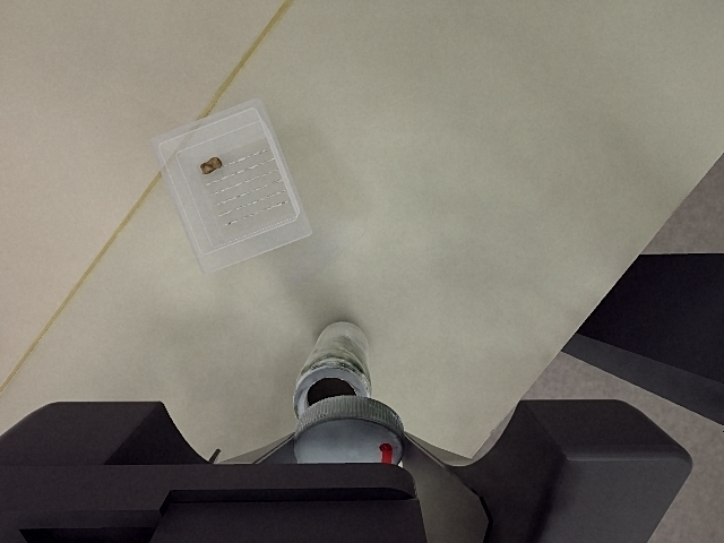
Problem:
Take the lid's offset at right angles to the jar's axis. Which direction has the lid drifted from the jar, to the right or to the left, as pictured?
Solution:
It has drifted to the right.
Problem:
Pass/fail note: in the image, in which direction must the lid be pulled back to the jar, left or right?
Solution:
Left
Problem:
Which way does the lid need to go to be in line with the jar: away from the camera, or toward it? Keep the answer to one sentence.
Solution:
It needs to go away from the camera.
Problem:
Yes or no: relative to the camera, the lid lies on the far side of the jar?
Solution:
No
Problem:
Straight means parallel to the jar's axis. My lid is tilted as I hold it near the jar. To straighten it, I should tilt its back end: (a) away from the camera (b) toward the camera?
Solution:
b
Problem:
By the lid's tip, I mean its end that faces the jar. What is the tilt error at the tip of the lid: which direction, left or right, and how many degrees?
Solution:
Left, 3°
